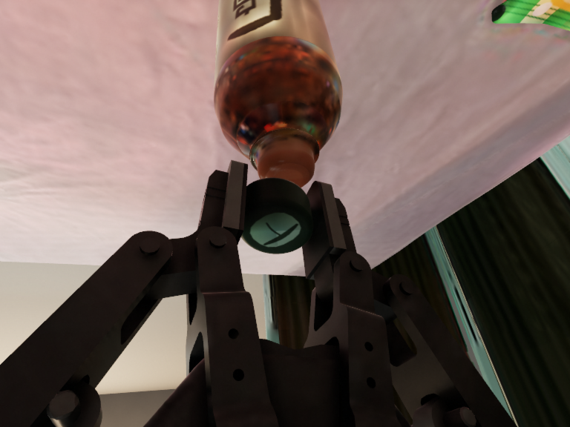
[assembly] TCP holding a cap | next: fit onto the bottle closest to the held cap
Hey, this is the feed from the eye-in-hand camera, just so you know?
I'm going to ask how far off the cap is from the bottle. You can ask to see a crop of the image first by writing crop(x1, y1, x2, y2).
crop(200, 130, 320, 250)
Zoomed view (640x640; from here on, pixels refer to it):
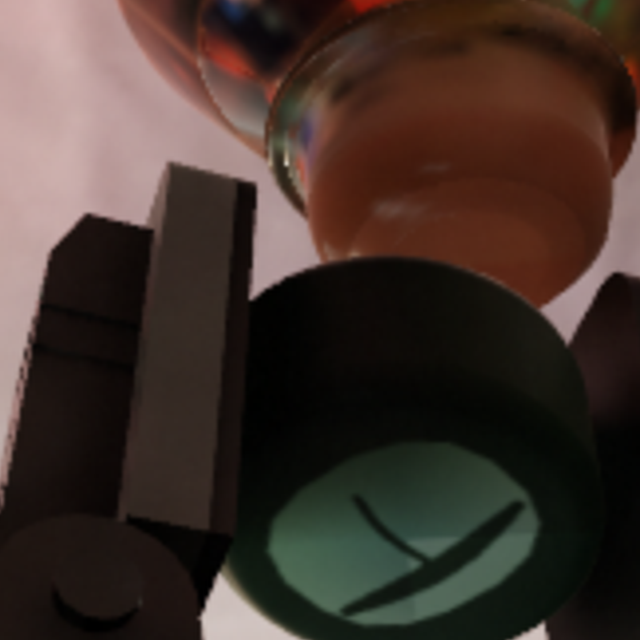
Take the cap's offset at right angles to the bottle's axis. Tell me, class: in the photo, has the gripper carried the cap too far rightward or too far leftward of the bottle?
It has carried it too far leftward.
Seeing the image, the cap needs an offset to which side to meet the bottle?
The right
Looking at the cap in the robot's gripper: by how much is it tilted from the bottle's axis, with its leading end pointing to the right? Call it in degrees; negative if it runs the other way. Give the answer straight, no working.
1
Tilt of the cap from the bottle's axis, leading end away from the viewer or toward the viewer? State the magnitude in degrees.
14° away
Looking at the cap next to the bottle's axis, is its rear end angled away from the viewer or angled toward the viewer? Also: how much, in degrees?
14° toward
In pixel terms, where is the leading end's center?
(394, 397)
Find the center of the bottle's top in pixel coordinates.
(469, 267)
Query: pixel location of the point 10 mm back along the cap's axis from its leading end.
(399, 484)
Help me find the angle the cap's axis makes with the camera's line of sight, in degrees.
41
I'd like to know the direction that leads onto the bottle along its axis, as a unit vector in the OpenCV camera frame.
[-0.10, -0.84, 0.54]
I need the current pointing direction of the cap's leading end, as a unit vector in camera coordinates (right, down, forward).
[-0.06, -0.68, 0.73]
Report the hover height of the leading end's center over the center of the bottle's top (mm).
12
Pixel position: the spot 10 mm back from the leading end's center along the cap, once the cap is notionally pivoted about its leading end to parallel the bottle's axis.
(405, 504)
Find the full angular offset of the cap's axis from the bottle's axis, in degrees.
14
